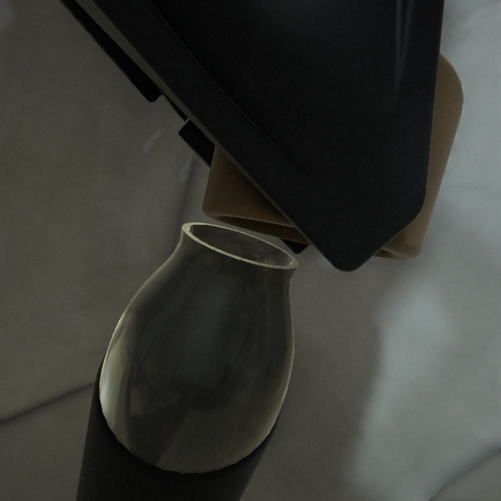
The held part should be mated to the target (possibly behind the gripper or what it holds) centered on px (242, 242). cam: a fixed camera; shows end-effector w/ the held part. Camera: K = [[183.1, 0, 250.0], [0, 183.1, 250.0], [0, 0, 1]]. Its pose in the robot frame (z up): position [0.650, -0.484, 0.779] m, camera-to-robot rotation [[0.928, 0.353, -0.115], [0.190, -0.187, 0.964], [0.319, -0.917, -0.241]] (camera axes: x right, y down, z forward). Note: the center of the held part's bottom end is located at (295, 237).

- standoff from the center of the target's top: 9 mm
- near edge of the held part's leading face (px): (322, 231)
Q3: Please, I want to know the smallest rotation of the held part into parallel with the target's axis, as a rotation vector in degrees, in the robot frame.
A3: [10, 7, 0]
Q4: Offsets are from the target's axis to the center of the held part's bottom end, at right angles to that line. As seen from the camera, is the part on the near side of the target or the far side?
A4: near
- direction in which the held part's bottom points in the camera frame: [-0.23, 0.97, 0.06]
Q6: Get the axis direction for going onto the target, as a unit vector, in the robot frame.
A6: [0.00, 0.00, -1.00]
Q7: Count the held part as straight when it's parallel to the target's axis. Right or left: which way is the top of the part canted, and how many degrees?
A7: Left, 7 degrees
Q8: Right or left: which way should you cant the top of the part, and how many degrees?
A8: Right, 7 degrees
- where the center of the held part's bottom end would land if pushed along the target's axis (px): (283, 266)
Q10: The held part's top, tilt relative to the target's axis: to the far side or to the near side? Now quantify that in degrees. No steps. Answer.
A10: far side, 10 degrees
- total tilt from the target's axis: 12 degrees
